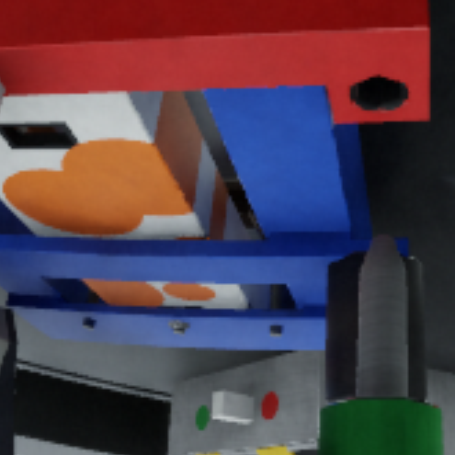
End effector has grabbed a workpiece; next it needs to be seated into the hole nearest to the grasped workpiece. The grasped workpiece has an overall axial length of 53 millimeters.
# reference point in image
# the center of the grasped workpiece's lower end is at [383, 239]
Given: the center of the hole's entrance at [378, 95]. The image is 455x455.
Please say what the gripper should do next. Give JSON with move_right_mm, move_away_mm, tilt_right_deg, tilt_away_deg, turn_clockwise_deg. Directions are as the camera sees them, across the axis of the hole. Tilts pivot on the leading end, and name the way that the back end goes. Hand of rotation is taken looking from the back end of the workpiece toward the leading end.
{"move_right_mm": -0.5, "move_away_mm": 4.6, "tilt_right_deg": 1, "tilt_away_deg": 6, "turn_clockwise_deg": 0}
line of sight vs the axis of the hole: 55 degrees
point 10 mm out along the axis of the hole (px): [379, 150]
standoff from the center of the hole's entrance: 26.6 mm
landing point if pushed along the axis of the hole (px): [381, 78]
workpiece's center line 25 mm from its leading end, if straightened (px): [386, 424]
